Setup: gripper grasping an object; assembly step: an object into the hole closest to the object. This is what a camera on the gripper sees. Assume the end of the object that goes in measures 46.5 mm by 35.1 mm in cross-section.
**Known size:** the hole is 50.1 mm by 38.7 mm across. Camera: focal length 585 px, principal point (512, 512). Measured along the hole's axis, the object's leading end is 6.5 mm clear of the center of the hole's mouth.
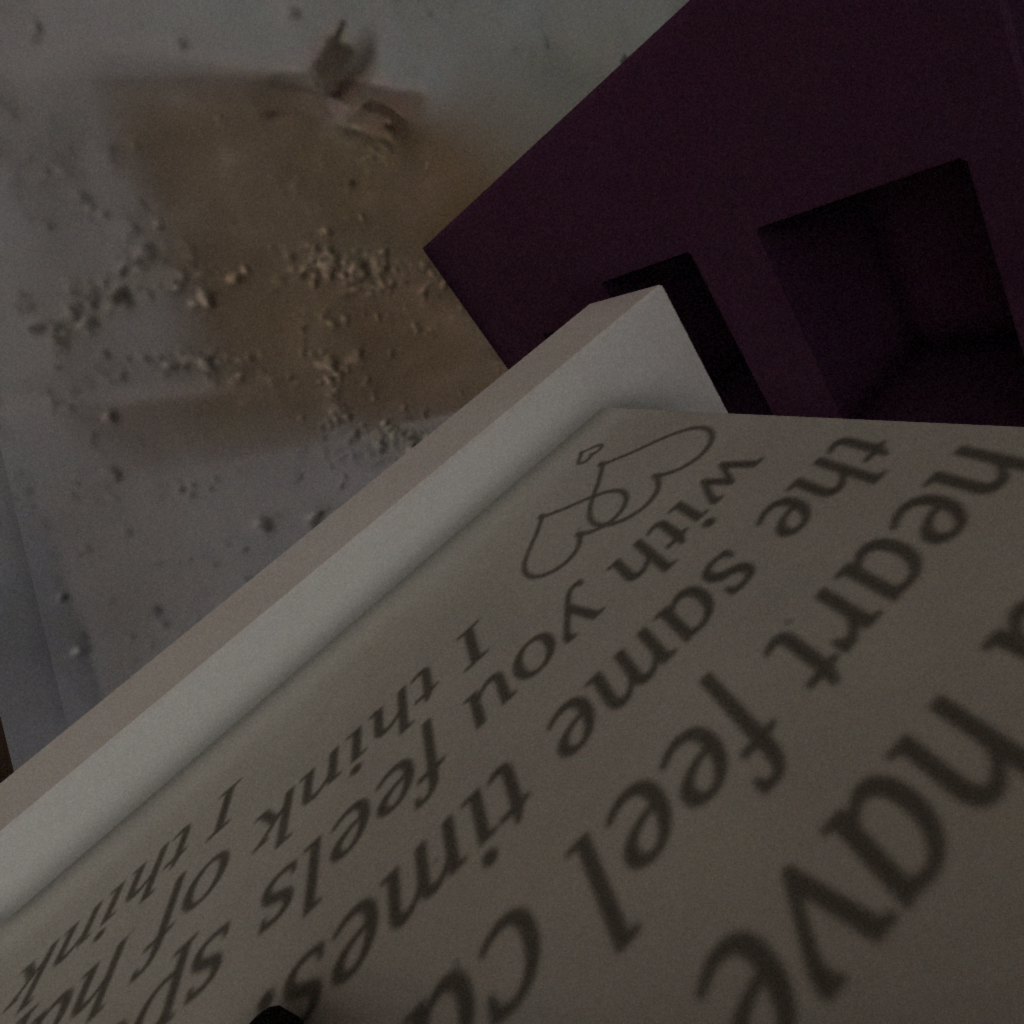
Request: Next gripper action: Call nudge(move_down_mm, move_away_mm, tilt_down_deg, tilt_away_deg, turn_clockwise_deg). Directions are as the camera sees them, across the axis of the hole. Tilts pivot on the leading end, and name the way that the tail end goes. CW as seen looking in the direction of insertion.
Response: nudge(0.4, -3.4, 2, -1, 0)
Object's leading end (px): (662, 366)
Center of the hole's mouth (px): (684, 348)
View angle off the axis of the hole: 57°
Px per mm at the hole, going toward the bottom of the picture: 3.6
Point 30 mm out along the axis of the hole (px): (610, 417)
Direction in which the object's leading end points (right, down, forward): [0.74, -0.65, 0.17]
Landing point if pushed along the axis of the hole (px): (678, 351)
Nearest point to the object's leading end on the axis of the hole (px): (668, 362)
